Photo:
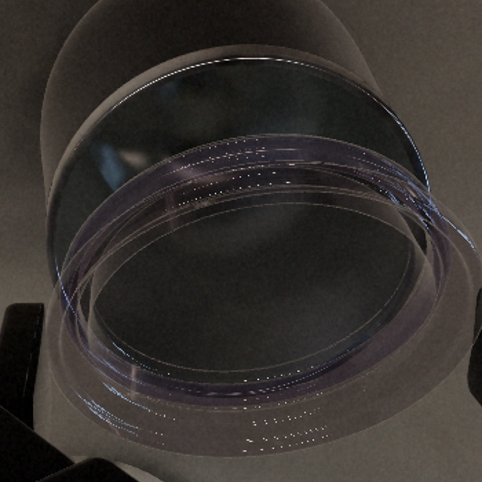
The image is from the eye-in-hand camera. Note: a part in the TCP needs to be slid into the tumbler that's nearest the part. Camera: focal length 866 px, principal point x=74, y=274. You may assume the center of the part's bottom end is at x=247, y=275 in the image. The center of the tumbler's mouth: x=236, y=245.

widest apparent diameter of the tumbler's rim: 368 px
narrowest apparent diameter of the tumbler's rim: 318 px
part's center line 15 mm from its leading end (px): x=259, y=335
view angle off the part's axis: 49 degrees
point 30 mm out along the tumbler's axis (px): x=259, y=322
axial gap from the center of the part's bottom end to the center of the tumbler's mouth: 12.4 mm
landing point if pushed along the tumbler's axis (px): x=238, y=245
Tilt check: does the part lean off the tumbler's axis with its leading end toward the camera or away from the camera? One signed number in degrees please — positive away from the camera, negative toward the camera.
-18
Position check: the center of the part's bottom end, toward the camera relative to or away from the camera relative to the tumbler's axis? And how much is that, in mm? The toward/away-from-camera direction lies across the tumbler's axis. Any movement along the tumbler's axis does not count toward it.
away, 0.3 mm
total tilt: 19 degrees
